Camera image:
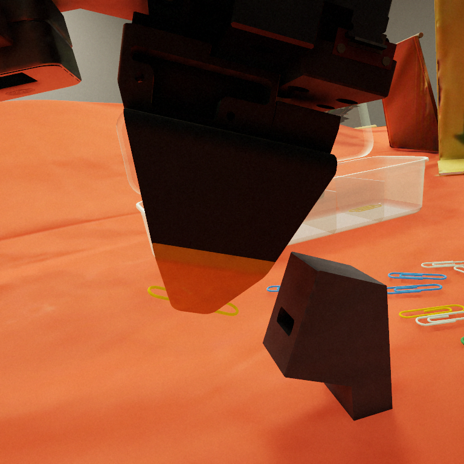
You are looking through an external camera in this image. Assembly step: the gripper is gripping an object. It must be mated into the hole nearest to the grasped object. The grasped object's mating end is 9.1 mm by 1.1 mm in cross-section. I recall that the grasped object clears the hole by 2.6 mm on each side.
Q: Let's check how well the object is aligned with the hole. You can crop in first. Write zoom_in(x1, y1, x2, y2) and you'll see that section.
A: zoom_in(230, 270, 330, 370)
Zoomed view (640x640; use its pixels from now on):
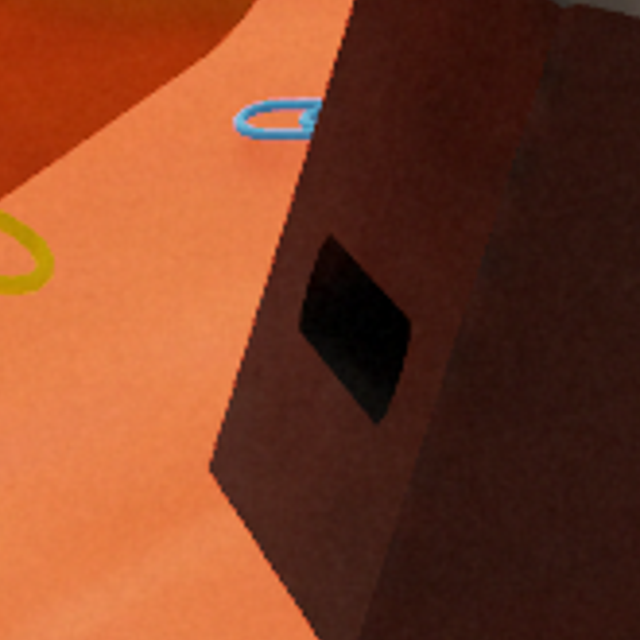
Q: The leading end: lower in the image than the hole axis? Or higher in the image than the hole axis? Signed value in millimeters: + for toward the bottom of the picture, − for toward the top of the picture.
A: -0.5
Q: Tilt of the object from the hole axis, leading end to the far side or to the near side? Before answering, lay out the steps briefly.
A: If it were straight, the object would be seen about 70° from end-on
It's seen about 73° from end-on
Its tail end leans 73 - 70 = 3° to the far side, so its leading end points to the near side
Answer: Near side
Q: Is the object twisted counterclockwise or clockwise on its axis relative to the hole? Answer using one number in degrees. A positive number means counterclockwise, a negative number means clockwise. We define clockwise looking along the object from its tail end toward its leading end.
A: -10
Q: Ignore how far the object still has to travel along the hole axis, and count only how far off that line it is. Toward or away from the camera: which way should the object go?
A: Toward the camera
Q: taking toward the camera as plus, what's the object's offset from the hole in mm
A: -8.1 mm
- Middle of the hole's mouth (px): (352, 326)
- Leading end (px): (54, 262)
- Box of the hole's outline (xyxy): [294, 227, 416, 433]
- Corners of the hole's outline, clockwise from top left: (325, 227), (416, 327), (382, 433), (294, 325)
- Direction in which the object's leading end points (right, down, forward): [0.94, 0.25, 0.23]
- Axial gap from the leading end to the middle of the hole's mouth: 15.7 mm
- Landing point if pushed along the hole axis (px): (295, 306)
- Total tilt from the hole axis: 3°
